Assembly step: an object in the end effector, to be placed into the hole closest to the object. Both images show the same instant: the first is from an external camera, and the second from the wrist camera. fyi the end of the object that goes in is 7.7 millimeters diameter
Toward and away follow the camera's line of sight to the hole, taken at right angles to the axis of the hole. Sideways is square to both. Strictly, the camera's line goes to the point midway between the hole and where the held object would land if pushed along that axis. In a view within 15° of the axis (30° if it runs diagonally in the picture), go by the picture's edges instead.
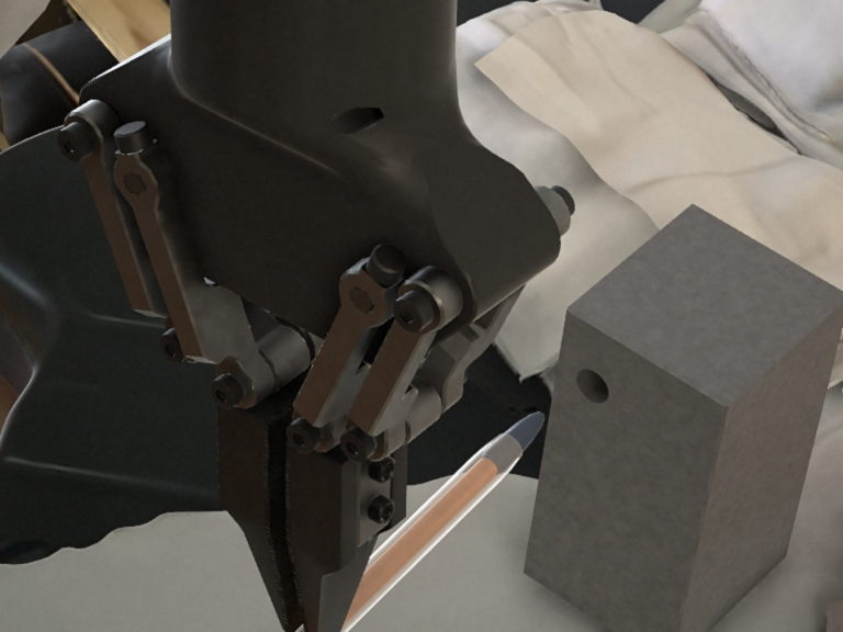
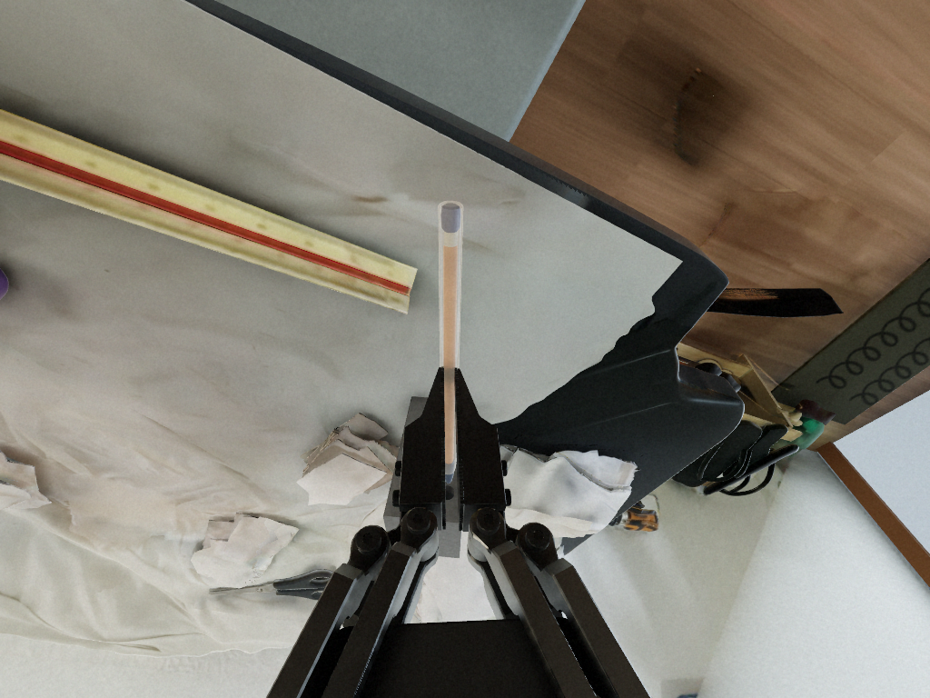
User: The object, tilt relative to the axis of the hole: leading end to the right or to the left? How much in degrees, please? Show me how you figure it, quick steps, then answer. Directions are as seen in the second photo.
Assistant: Leading end at (448, 482)
50 mm back along its center line: (449, 415)
If it were straight, that would be at (449, 423)
The difference has a component of 0.6 px to the left
At about 2.26 px/mm, that's 0.6 / 2.26 = 0.3 mm
Its tail end leans asin(0.3 / 50) = 0° that way
Answer: 0°

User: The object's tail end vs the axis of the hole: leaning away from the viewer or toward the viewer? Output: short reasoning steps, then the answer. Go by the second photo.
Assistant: If it were straight, the object would be seen about 29° from end-on
It's seen about 35° from end-on
Its tail end leans 35 - 29 = 6° away from the viewer, so its leading end points toward the viewer
Answer: Away

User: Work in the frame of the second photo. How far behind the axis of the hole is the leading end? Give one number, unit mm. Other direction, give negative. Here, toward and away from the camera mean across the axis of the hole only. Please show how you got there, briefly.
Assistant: The second photo: leading end at (448, 482), hole at (447, 492)
The first photo: leading end at (542, 414), hole at (592, 386)
Let g be the gap along the axis, d the offset away from the second photo's camera, and s the offset to the right in the second photo
s ≈ 0.6 mm
In the second photo it looks 4.9 mm out along the axis: 0.47 g + 0.88 d = 4.9
In the first photo it looks 11.8 mm out along the axis: 0.79 g + 0.52 d + 0.33 s = 11.8
Solving: g = 17.0 mm, d = -3.5 mm
Answer: -3.5
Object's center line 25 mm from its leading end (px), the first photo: (469, 485)
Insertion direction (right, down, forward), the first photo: [0.63, -0.50, 0.60]
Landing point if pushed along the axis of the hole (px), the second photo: (448, 498)
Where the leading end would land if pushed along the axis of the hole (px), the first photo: (591, 372)

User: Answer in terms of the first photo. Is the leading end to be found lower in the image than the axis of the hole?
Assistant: No

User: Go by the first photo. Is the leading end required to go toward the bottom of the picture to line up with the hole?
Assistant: Yes
